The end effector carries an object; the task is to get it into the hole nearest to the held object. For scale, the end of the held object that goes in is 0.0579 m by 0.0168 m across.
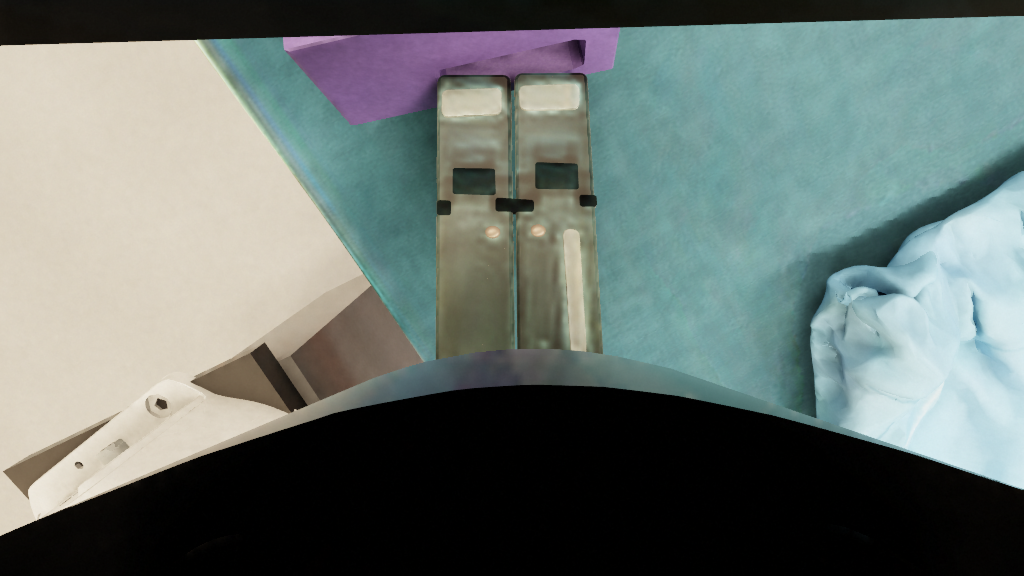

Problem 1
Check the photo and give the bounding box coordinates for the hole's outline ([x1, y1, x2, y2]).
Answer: [433, 36, 586, 97]

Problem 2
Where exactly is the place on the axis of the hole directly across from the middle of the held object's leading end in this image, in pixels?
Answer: [513, 79]

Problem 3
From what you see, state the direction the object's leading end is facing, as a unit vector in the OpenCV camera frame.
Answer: [-0.01, -0.98, 0.17]

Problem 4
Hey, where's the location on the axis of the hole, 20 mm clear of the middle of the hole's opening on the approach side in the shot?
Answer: [519, 115]

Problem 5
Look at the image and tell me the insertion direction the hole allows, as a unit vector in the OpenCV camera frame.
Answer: [-0.17, -0.97, 0.18]

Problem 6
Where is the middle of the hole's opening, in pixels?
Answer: [511, 69]

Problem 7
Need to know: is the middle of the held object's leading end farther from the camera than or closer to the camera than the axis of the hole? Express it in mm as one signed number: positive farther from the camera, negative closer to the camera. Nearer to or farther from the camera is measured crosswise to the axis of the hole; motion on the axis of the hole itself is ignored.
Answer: 2.3

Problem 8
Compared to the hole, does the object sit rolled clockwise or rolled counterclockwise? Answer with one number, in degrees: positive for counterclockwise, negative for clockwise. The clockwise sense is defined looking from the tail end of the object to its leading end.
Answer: -5

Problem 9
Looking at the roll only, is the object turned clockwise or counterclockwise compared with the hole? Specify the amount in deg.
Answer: Clockwise, 5°

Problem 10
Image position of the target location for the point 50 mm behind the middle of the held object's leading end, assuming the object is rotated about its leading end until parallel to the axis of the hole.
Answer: [534, 201]

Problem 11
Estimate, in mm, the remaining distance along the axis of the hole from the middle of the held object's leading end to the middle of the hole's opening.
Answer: 4.6 mm

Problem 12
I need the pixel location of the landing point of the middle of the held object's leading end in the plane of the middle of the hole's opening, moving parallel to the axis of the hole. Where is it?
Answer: [510, 73]

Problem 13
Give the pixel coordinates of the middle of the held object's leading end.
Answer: [512, 83]

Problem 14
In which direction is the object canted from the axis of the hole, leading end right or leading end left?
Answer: Right

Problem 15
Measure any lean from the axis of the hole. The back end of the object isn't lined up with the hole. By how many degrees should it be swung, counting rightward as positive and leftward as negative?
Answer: +9°

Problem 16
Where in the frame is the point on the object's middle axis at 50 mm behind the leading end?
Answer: [513, 203]
